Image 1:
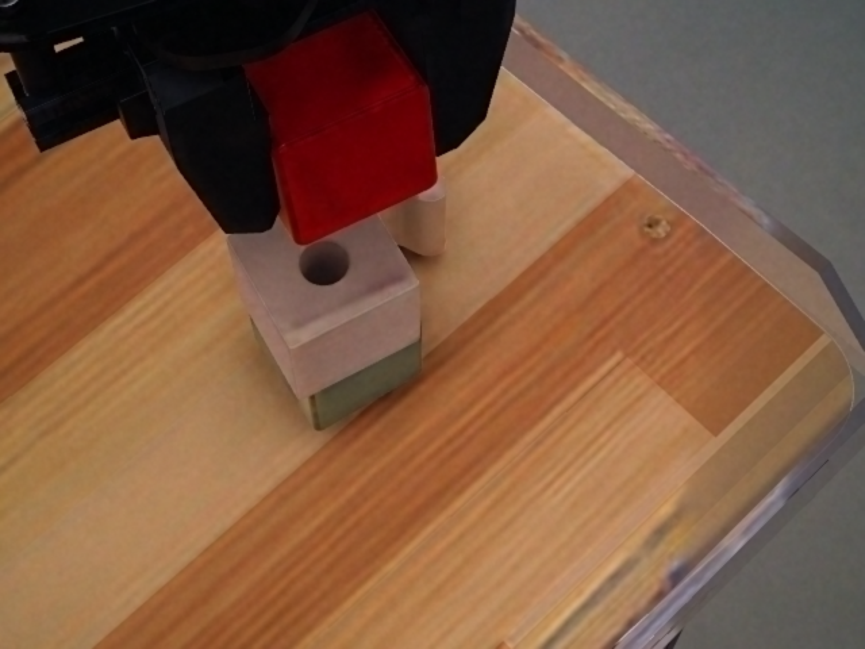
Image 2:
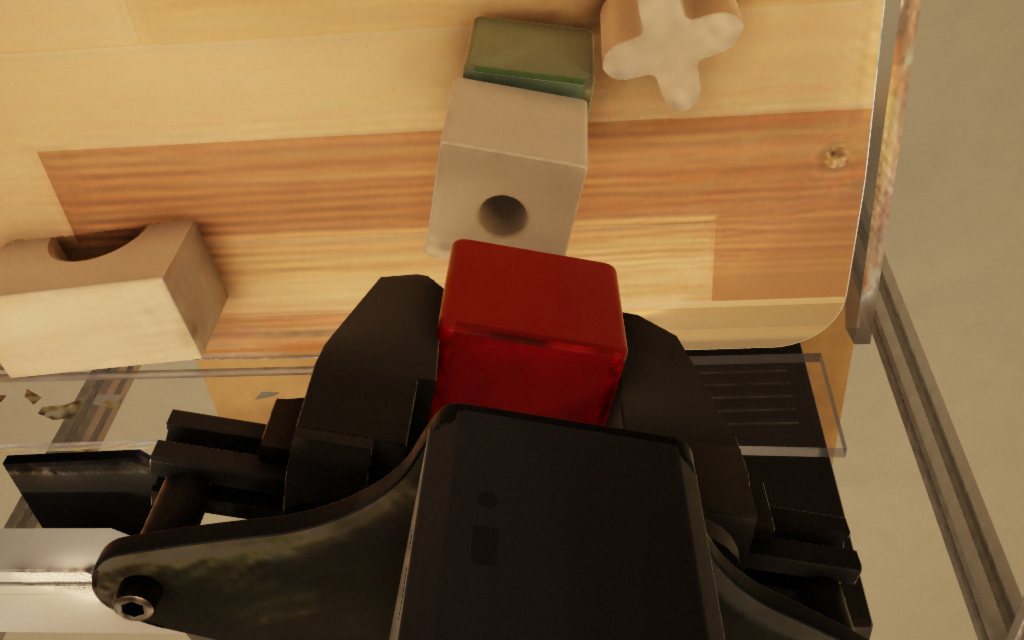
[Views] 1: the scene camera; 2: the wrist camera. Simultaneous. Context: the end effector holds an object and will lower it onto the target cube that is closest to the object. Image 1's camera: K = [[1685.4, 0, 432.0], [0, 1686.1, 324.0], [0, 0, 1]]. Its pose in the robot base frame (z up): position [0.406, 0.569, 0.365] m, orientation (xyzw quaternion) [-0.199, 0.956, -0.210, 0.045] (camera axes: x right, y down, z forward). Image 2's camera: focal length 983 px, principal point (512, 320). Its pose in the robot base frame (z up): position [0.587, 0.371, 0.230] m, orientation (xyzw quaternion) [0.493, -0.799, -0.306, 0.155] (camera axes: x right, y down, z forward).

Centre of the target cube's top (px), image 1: (322, 258)
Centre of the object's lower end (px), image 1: (333, 162)
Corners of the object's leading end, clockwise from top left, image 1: (230, 139), (366, 79), (440, 187), (298, 252)
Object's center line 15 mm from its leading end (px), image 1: (324, 111)
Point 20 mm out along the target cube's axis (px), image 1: (315, 211)
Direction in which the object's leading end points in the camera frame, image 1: [0.06, 0.54, 0.84]
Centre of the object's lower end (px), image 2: (519, 319)
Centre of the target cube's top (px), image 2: (502, 214)
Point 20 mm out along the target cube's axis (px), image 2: (496, 272)
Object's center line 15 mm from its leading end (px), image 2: (518, 365)
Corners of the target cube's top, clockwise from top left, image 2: (438, 141), (589, 167), (560, 281), (423, 258)
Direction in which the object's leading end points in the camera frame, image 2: [0.02, -0.53, 0.85]
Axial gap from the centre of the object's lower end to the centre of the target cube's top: 33.6 mm
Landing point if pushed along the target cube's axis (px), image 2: (527, 216)
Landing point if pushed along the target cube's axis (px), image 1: (343, 245)

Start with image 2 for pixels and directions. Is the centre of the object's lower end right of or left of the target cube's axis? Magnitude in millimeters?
5.2 mm right

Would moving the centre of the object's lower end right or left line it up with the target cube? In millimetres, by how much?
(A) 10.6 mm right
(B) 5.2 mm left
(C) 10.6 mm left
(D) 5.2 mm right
B

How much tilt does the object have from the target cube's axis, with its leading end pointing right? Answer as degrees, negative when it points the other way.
-1.4

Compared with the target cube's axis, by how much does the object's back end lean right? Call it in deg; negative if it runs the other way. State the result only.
1.4

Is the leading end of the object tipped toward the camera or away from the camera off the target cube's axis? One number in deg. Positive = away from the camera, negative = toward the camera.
8.3

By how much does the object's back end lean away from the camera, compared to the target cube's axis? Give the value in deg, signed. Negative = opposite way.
-8.3

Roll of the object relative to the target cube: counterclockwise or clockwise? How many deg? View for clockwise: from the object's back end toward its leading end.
1.2° clockwise

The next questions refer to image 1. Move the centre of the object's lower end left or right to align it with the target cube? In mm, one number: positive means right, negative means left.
-4.6

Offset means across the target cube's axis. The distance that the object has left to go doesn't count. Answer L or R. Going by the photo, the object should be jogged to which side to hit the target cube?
L

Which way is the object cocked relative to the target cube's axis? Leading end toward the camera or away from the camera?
Toward

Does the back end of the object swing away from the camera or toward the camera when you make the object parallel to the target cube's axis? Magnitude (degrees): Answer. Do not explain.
8.1° toward
